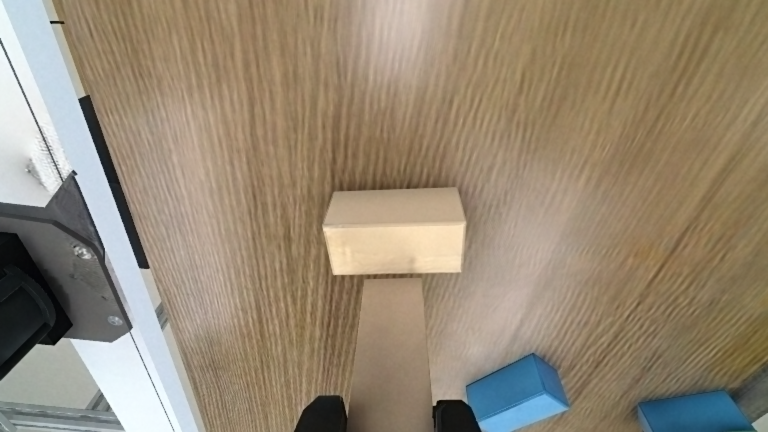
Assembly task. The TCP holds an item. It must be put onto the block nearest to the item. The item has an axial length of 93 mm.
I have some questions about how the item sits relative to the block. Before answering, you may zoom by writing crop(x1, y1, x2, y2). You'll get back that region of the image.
crop(240, 62, 610, 432)
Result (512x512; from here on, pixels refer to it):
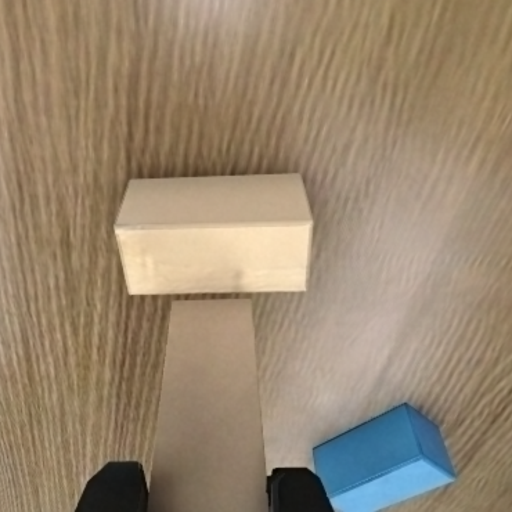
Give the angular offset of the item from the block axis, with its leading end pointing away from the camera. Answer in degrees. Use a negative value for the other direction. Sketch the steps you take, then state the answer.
If it were straight, the item would be seen about 47° from end-on
It's seen about 37° from end-on
Its tail end leans 47 - 37 = 10° nearer to the camera, so its leading end points further from the camera
Final answer: 10
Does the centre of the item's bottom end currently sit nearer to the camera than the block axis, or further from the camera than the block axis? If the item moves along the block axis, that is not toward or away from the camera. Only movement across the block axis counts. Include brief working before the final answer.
Leading end at (212, 321), block at (214, 261)
Gap along the axis ≈ 2.5 mm
Pushed straight on, it lands at (212, 315)
Its miss has a component of 54.1 px further from the camera
Scale that way ≈ 2.13 px/mm
Offset = 54.1 / 2.13 = 25.4 mm
Final answer: Further
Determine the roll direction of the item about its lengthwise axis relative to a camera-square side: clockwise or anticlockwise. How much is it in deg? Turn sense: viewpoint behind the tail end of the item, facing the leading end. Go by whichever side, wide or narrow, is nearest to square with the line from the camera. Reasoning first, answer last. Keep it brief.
Across its leading end, its midline runs from (174, 322) to (251, 319)
Square to the camera, that would run from (174, 319) to (251, 322)
So it's rolled about 5° anticlockwise
Final answer: 5° anticlockwise
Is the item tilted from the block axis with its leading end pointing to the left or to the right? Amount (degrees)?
0°
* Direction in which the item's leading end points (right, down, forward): [0.04, -0.42, 0.91]
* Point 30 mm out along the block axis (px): (213, 331)
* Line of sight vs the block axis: 40°
